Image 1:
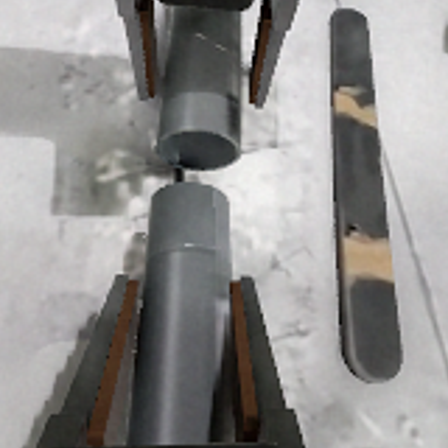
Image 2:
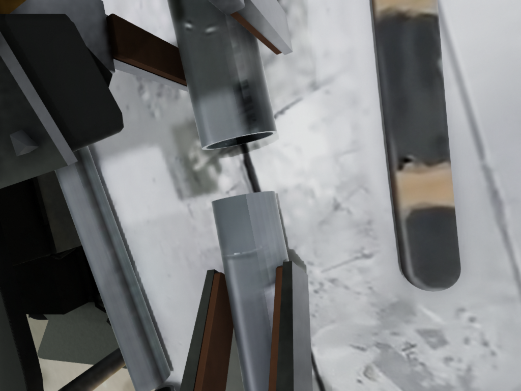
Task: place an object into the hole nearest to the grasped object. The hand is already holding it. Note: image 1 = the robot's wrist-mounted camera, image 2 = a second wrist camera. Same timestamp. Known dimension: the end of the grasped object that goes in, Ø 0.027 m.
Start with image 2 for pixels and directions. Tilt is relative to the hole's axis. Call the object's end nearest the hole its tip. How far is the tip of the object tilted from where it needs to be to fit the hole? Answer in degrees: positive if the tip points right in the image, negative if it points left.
+4°

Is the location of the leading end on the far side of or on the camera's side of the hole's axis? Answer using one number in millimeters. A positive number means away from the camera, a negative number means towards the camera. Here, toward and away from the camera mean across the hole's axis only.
-4

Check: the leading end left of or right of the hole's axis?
left

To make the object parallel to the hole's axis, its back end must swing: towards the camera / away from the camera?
away
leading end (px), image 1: (190, 203)
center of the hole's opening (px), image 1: (198, 150)
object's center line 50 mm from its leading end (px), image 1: (181, 365)
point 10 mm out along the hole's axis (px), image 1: (197, 174)
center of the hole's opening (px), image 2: (239, 139)
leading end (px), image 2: (243, 196)
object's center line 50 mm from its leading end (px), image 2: (263, 316)
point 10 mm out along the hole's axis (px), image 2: (244, 162)
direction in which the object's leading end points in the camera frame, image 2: [-0.17, -0.98, 0.07]
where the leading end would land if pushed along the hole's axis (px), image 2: (230, 141)
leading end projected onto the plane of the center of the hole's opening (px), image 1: (194, 143)
